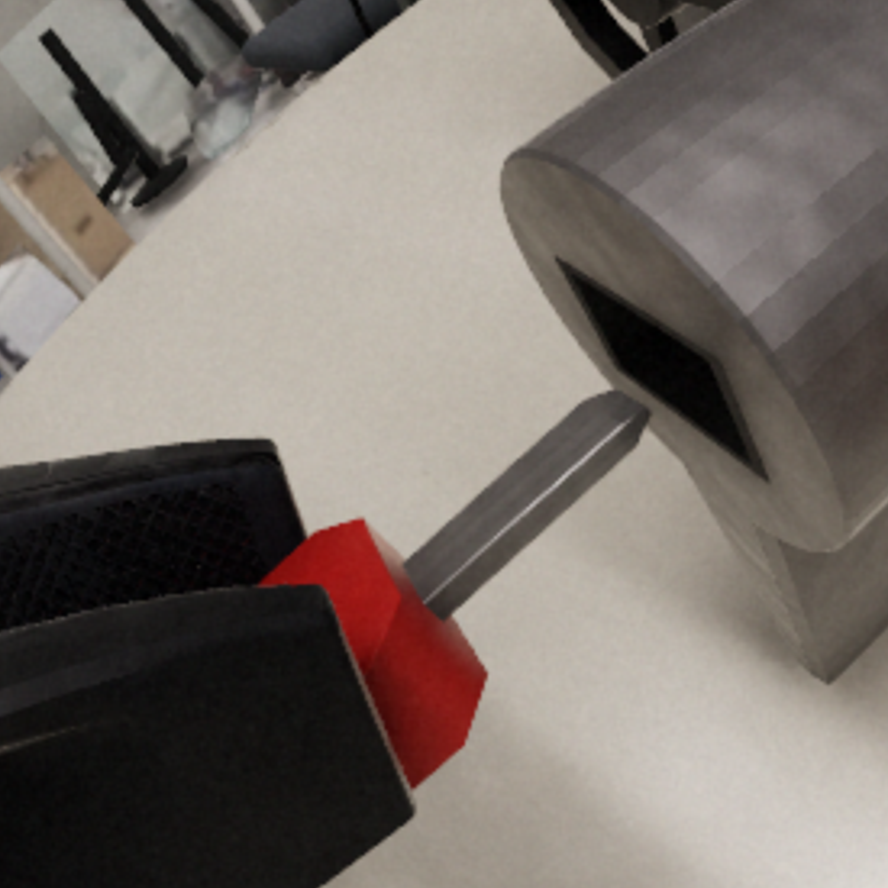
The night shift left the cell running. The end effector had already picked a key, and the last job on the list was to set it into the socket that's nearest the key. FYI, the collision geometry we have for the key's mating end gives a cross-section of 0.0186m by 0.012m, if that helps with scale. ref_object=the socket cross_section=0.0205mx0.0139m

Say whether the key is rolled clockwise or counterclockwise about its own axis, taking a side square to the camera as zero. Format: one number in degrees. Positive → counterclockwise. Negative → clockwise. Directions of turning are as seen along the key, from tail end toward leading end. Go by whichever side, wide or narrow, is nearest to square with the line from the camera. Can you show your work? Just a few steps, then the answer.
Across its leading end, its midline runs from (628, 392) to (639, 408)
Square to the camera, that would run from (626, 392) to (641, 409)
So it's rolled about 31° clockwise
Final answer: -31

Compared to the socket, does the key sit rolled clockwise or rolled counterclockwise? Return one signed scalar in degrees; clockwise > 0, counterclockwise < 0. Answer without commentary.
-14

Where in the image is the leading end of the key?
(633, 400)

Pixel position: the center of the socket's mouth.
(659, 365)

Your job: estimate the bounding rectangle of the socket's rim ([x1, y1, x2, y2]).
[569, 271, 753, 466]

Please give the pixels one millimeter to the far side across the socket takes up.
2.8

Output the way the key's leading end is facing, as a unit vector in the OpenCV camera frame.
[0.73, -0.67, 0.13]

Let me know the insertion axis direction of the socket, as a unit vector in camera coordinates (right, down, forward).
[0.75, -0.65, 0.16]

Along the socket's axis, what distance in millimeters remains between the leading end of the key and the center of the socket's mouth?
3.4 mm

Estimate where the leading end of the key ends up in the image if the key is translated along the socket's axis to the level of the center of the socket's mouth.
(660, 377)

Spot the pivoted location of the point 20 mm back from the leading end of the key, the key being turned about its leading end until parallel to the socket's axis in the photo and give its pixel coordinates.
(466, 544)

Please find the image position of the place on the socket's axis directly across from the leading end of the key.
(631, 388)
